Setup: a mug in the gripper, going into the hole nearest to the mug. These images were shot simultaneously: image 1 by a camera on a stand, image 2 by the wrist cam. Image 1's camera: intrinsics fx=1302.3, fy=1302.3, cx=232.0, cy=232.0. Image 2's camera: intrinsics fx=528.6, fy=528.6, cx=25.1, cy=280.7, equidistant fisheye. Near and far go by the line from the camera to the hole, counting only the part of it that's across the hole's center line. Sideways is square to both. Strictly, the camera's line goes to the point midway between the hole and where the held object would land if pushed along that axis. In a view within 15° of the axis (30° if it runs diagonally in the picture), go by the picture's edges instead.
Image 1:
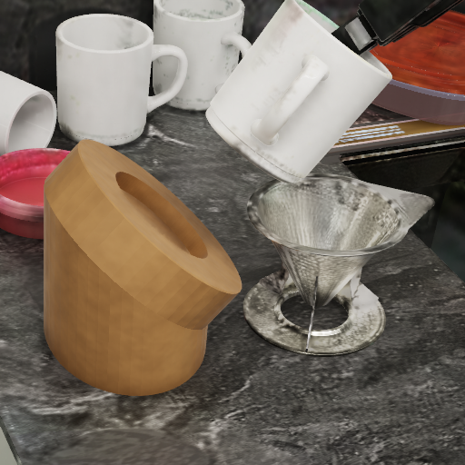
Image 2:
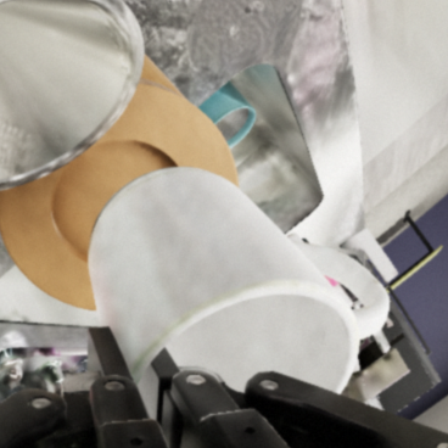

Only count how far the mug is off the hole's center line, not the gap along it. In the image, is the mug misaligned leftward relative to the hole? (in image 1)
No
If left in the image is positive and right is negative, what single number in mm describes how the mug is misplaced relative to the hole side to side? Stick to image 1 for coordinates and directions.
-12.1 mm
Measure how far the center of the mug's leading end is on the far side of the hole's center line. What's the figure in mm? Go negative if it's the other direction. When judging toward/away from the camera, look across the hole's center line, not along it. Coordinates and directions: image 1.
-11.6
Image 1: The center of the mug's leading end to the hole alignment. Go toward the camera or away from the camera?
away
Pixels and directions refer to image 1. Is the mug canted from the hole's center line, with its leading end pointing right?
yes
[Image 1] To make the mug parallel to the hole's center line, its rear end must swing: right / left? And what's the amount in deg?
right, 5°
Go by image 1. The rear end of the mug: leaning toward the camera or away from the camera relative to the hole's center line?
toward
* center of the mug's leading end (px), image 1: x=250, y=148
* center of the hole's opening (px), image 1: x=162, y=214
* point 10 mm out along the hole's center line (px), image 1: x=172, y=203
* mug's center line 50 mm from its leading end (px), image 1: x=300, y=86
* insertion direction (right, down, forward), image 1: [-0.68, 0.71, 0.21]
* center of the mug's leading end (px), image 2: x=170, y=242
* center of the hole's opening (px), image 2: x=121, y=207
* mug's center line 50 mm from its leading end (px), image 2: x=206, y=313
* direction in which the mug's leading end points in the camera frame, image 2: [-0.04, -0.57, 0.82]
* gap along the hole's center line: 72.7 mm
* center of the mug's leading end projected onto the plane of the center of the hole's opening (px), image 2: x=140, y=185
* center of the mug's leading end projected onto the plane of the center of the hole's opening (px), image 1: x=173, y=230
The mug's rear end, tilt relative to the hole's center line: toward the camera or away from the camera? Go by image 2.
away
